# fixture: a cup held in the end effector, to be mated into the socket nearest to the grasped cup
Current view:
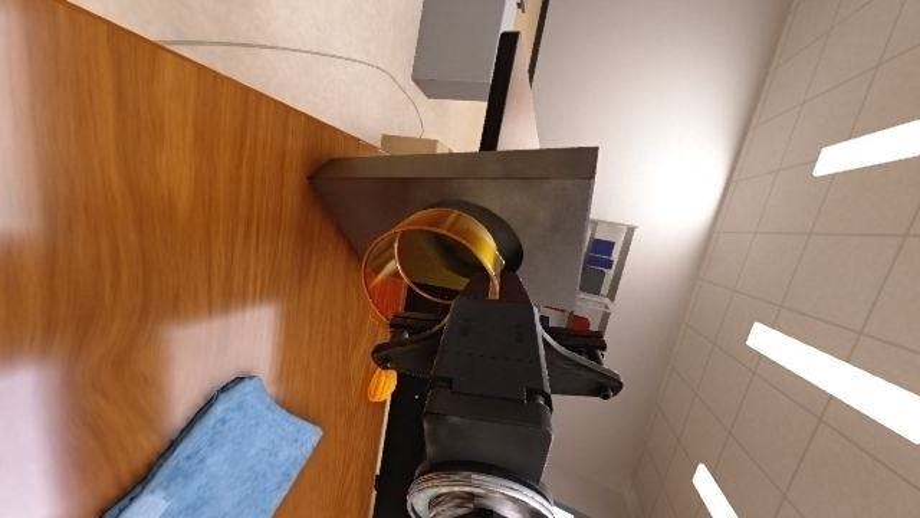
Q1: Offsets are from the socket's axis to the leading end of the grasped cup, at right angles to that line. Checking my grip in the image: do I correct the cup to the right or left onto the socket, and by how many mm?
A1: Right, 9.5 mm

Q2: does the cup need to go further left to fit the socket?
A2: no

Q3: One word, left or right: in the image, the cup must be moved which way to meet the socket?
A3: right

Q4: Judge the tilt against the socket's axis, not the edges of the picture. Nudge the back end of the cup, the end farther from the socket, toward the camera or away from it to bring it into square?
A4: Away from it

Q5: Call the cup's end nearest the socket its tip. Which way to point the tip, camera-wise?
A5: Toward the camera.
